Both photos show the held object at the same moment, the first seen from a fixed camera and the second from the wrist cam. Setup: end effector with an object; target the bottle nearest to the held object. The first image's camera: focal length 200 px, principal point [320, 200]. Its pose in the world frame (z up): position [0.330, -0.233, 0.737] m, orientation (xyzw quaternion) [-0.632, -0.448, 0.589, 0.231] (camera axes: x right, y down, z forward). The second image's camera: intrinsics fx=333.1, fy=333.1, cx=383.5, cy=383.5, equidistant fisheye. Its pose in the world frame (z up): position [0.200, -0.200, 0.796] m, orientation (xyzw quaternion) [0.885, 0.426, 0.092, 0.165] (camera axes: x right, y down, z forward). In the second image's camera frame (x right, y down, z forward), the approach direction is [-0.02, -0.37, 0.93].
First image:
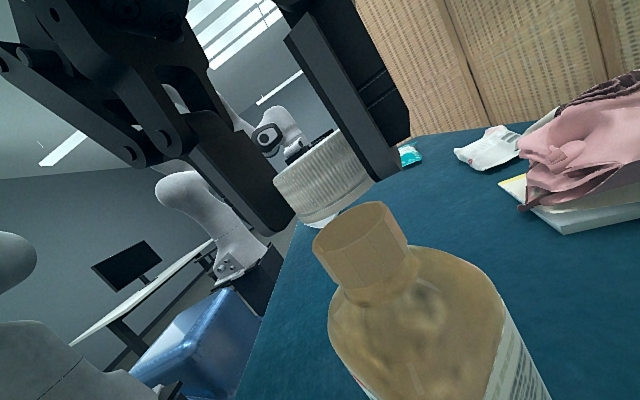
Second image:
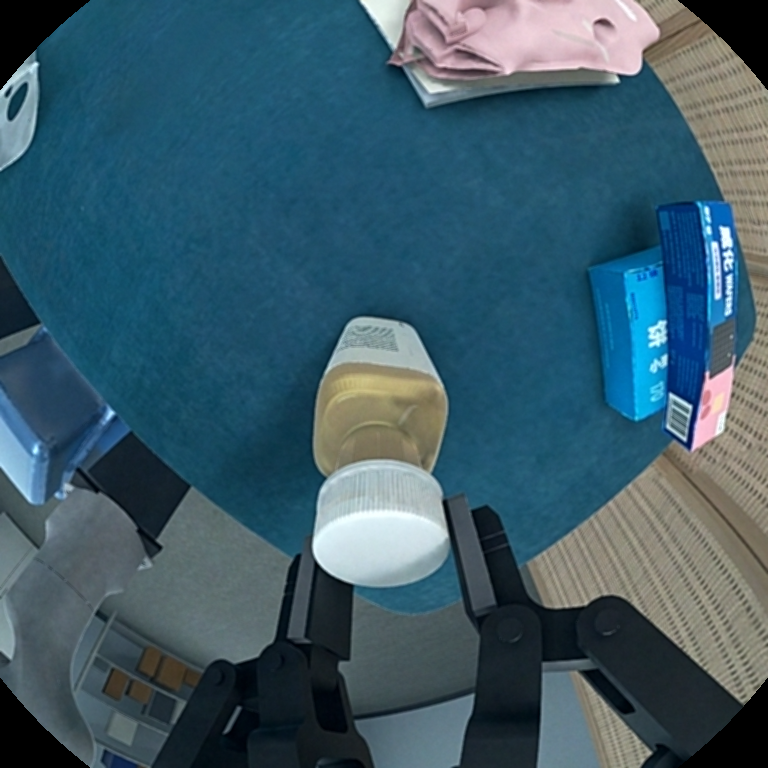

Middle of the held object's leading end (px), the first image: [340, 190]
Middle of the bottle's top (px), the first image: [347, 225]
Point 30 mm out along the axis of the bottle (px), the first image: [303, 156]
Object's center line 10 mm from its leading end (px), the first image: [325, 169]
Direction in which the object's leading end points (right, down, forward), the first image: [0.58, 0.77, 0.25]
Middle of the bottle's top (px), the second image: [379, 496]
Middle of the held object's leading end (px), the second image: [380, 506]
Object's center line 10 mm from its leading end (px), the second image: [381, 532]
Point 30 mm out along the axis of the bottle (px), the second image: [380, 566]
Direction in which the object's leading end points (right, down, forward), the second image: [-0.02, -0.44, 0.90]
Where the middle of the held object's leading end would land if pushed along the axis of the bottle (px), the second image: [380, 482]
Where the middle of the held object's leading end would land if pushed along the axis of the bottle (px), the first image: [355, 215]
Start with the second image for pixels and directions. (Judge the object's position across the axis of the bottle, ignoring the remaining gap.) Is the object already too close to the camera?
Yes
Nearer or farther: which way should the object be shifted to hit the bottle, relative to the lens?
Farther
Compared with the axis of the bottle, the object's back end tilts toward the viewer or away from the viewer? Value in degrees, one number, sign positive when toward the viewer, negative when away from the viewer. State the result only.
-4
